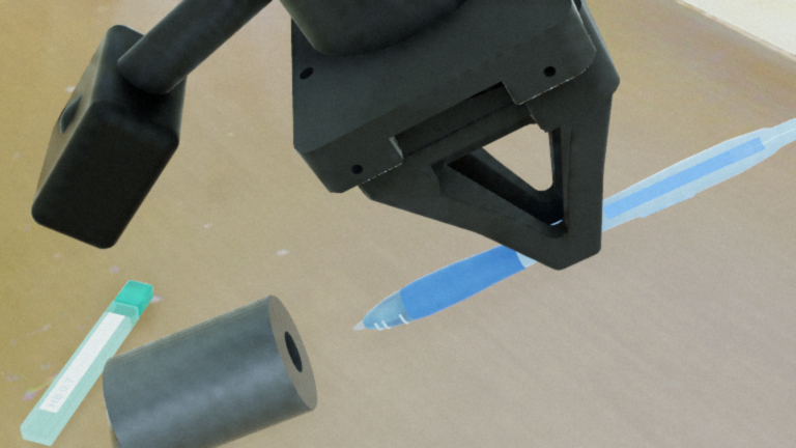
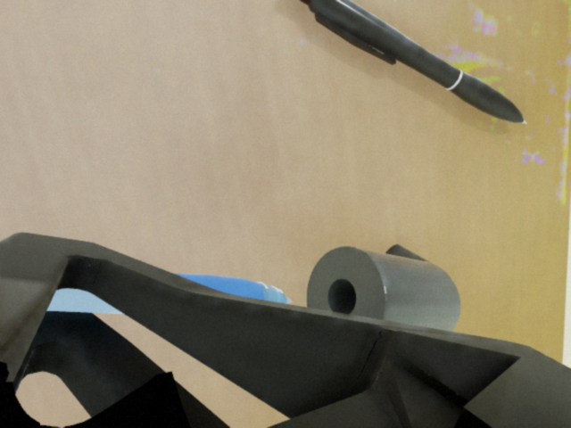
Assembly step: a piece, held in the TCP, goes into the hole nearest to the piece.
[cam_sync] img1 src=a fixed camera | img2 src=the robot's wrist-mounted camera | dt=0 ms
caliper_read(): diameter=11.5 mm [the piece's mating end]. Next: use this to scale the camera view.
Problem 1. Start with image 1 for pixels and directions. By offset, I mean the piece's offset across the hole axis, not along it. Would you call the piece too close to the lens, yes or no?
No
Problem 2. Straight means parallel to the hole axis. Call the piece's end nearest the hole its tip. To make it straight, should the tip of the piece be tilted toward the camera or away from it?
The tip should be tilted 10° toward the camera.
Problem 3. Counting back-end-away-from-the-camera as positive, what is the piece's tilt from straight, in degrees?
-10 degrees
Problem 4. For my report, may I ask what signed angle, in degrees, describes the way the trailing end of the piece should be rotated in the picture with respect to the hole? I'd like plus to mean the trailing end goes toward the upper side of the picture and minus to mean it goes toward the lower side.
-3°
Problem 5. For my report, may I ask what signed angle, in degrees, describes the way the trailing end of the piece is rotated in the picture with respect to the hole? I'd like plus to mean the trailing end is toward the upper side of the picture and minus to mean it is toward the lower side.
+3°
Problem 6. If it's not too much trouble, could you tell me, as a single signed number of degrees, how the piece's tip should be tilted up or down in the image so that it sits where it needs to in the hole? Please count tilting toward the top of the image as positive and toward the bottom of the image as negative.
+3°
